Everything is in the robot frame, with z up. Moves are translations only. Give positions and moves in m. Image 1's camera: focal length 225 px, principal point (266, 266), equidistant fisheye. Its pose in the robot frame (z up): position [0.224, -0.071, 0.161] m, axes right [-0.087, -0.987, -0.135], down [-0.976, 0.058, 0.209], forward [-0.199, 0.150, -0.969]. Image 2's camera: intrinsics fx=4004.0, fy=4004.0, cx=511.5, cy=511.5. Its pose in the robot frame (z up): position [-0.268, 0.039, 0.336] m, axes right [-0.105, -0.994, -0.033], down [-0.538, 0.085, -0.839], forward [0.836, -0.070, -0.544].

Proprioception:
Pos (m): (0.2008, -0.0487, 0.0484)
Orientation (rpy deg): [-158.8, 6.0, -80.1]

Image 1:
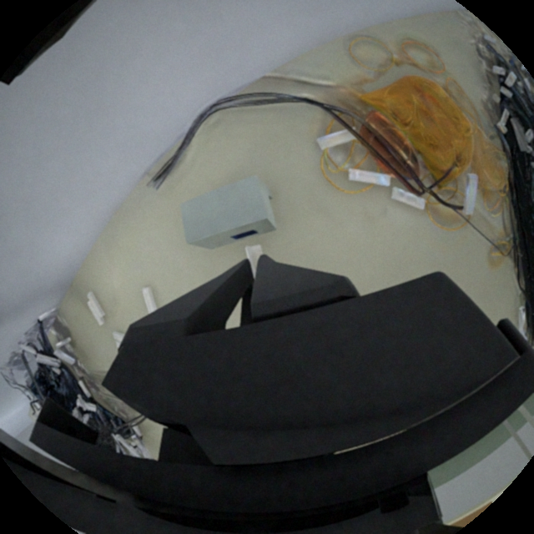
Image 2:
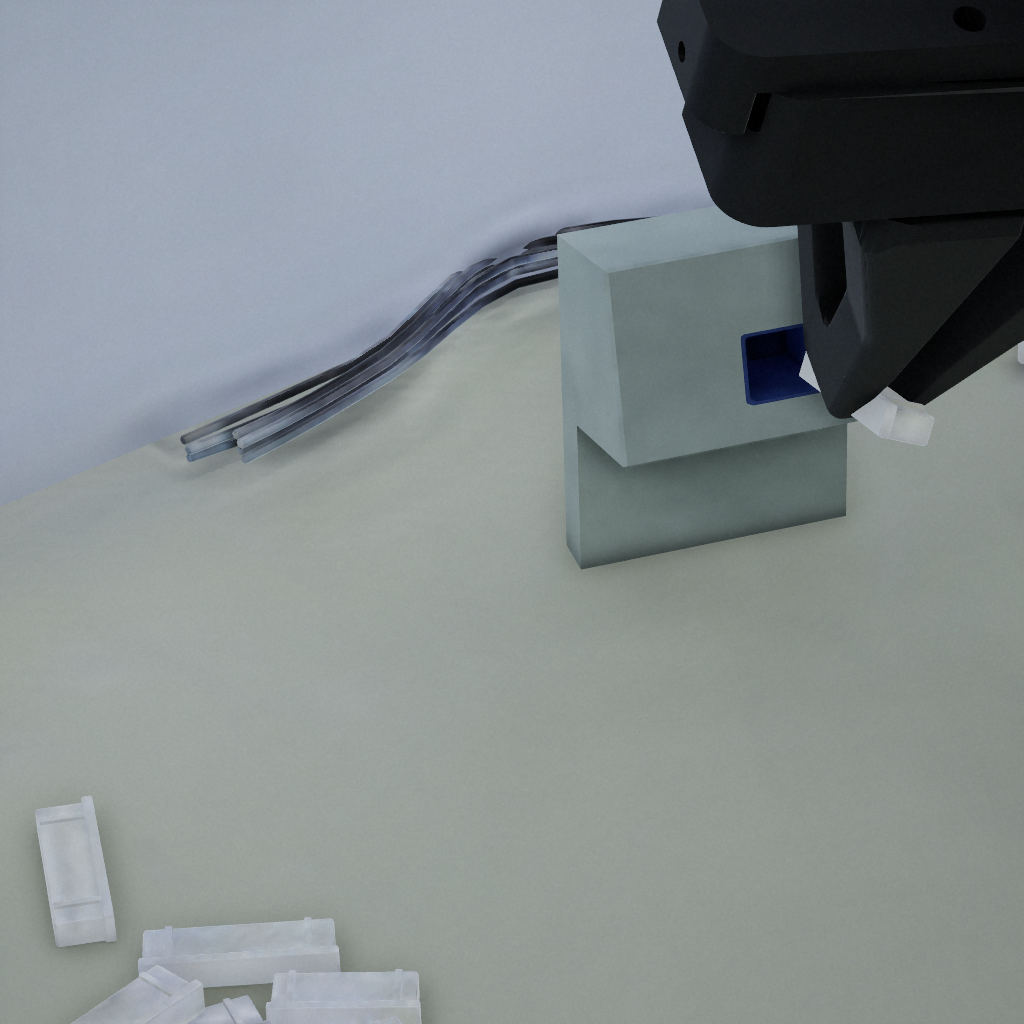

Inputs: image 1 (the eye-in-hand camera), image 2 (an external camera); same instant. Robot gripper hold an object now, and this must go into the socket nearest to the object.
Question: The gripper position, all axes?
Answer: (0.2008, -0.0487, 0.0484)
